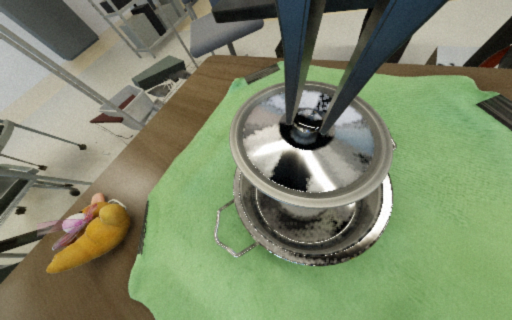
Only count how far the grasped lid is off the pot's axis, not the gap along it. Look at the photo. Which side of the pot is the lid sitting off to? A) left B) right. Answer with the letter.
B

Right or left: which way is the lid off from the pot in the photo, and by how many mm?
Right, 1.6 mm

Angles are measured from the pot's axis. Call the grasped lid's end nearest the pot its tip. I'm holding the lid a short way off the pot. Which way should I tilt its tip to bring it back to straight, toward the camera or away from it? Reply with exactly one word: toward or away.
away

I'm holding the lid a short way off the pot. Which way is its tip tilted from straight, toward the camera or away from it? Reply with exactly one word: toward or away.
toward

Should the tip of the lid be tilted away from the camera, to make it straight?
Yes

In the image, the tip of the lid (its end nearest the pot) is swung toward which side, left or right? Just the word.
left

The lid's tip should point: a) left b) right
b

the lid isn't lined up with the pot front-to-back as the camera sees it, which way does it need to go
forward, toward the camera

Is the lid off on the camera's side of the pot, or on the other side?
the other side
